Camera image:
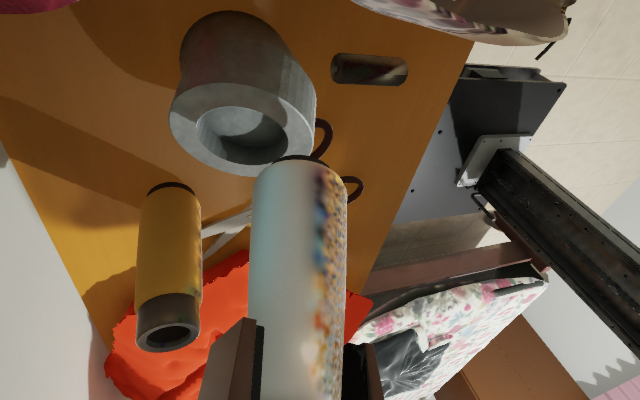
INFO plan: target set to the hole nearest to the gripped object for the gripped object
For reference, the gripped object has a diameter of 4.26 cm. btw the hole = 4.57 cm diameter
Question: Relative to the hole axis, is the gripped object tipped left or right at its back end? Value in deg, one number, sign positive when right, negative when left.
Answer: +1
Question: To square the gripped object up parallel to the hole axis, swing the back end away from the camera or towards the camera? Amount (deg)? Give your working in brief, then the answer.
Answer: If it were straight, the gripped object would be seen about 57° from end-on
It's seen about 50° from end-on
Its back end leans 57 - 50 = 7° towards the camera, so its leading end points away from the camera
Answer: away, 7°
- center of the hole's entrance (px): (242, 139)
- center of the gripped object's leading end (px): (300, 177)
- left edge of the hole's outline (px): (195, 131)
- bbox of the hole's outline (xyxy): [195, 106, 288, 165]
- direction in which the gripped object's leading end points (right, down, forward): [0.00, -0.81, 0.59]
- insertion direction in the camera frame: [0.04, -0.87, 0.49]
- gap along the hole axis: 21.3 mm
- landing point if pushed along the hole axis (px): (303, 141)
